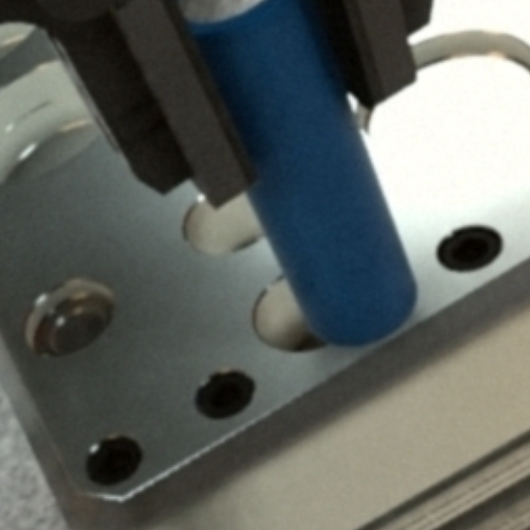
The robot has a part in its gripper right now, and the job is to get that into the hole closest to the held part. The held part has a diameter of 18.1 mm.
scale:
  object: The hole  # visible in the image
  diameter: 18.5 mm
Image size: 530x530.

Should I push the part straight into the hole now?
No. Shift the part 7.8 mm to the left and 5.9 mm further from the camera. Then guide it straight in.
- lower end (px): [361, 304]
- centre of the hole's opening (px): [308, 306]
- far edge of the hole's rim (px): [294, 270]
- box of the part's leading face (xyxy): [305, 262, 419, 349]
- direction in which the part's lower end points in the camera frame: [0.45, 0.61, 0.65]
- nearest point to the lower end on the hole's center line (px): [305, 298]
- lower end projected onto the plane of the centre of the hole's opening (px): [364, 313]
